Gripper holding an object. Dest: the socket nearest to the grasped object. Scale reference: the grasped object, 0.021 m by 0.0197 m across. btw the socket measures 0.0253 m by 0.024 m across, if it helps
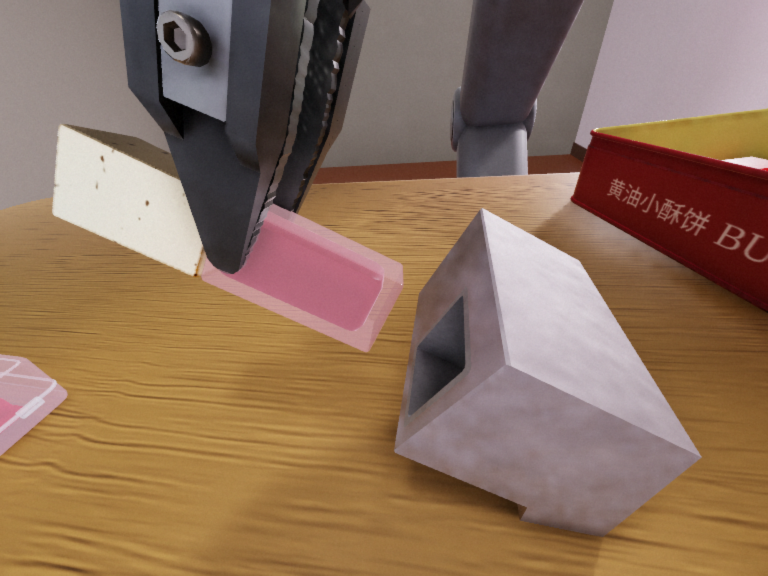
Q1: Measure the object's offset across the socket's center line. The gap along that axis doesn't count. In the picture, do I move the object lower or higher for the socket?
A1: Move it lower in the picture.
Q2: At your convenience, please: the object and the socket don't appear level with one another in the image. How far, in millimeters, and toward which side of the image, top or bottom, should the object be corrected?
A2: Toward the bottom, 6.2 mm
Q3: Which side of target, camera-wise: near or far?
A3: Far.
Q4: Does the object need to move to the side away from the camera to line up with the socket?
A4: No
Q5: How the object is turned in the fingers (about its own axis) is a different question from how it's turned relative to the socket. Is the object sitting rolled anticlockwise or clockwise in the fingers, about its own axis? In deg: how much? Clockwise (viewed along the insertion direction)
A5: anticlockwise, 13°
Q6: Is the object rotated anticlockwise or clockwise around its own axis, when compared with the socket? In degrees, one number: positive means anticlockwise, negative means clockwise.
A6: 20
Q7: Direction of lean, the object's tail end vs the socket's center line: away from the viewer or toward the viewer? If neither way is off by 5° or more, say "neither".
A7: neither
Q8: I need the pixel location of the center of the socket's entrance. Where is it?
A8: [435, 355]
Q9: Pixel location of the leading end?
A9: [387, 306]
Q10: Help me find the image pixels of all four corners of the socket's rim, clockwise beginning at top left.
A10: [463, 293], [465, 368], [407, 418], [417, 346]
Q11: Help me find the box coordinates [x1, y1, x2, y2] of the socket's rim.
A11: [407, 293, 465, 418]
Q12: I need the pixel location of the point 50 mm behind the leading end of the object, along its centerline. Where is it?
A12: [214, 226]
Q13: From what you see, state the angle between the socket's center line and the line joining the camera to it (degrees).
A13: 69°
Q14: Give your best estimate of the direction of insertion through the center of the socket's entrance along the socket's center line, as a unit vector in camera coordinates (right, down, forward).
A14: [0.89, 0.43, 0.12]
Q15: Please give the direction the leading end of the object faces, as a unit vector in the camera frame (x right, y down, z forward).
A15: [0.90, 0.42, 0.10]
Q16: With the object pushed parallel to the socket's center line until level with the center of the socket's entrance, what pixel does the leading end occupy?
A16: [437, 330]
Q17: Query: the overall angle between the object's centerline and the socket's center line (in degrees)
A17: 1°
